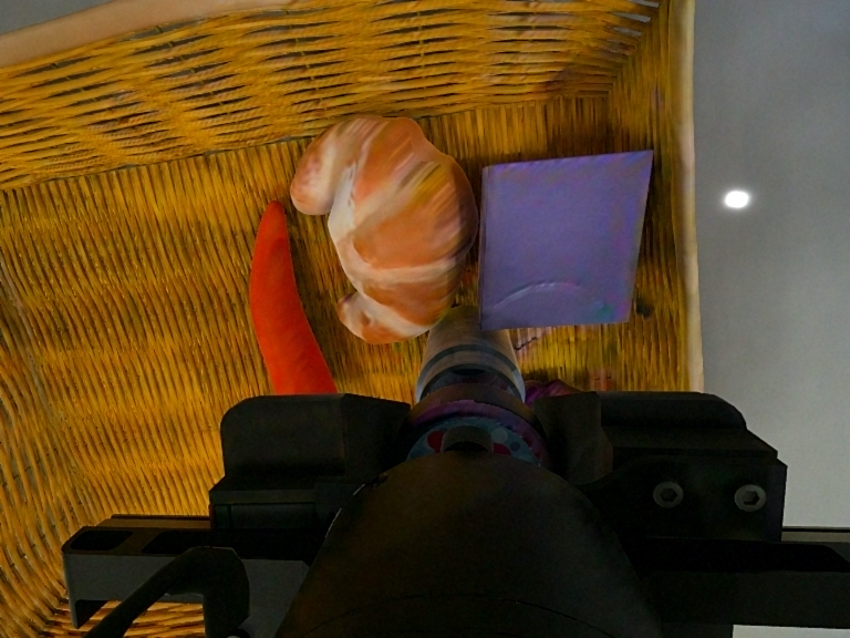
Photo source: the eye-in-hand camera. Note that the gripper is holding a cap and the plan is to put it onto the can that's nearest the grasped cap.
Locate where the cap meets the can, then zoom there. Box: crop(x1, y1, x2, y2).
crop(300, 290, 590, 580)
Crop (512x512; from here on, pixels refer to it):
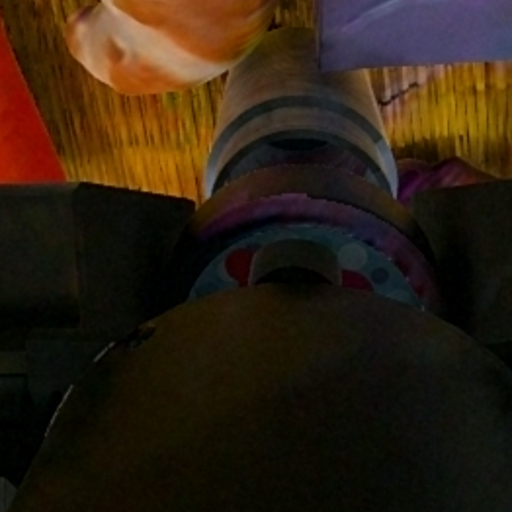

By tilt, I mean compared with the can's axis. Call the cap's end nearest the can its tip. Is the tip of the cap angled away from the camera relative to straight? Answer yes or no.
yes
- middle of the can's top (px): [301, 214]
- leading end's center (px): [302, 292]
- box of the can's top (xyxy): [208, 128, 394, 295]
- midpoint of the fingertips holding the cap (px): [301, 212]
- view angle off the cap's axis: 27°
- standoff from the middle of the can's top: 28.5 mm
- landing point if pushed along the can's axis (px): [299, 217]
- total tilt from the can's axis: 6°
